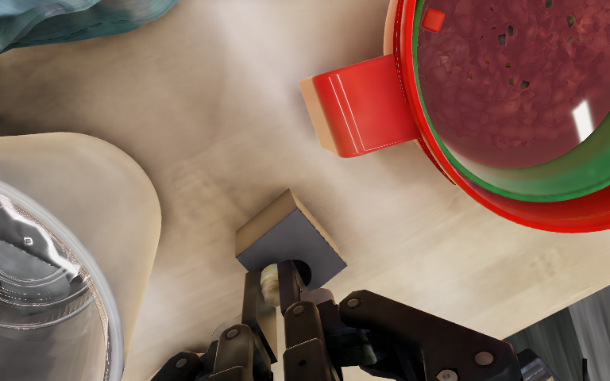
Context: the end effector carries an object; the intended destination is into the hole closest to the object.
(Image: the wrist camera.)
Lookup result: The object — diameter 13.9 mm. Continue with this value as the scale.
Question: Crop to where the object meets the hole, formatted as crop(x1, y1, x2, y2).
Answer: crop(190, 220, 330, 360)
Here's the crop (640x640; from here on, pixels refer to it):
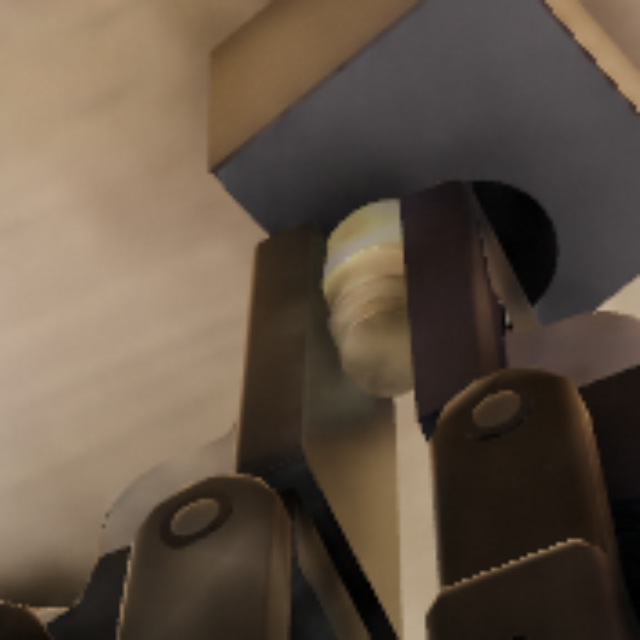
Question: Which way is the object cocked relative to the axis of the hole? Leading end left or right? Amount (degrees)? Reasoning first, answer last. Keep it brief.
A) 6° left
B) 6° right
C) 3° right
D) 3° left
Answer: Leading end at (394,260)
20 mm back along its center line: (388,351)
If it were straight, that would be at (412,354)
The difference has a component of 23.2 px left
At about 11.36 px/mm, that's 23.2 / 11.36 = 2.0 mm
Its tail end leans asin(2.0 / 20) = 6° that way, so its leading end points right
Final answer: B
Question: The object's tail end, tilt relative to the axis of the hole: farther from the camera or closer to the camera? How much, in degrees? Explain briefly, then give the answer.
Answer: Leading end at (394,260)
20 mm back along its center line: (388,351)
If it were straight, that would be at (412,354)
The difference has a component of 8.2 px closer to the camera
At about 10.2 px/mm, that's 8.2 / 10.2 = 0.8 mm
Its tail end leans asin(0.8 / 20) = 2° that way, so its leading end points farther from the camera
Final answer: Closer, 2°
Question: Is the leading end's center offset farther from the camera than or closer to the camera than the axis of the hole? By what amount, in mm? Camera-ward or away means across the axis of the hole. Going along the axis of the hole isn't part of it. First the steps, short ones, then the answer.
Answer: Leading end at (394,260), hole at (478,255)
Gap along the axis ≈ 1.6 mm
Pushed straight in, it lands at (393,253)
Its miss has a component of 22.9 px closer to the camera
Scale that way ≈ 9.25 px/mm
Offset = 22.9 / 9.25 = 2.5 mm
Final answer: Closer, 2.5 mm
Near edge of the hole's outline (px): (461,182)
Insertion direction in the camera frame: [-0.14, -0.24, 0.96]
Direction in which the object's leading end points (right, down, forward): [-0.03, -0.22, 0.97]
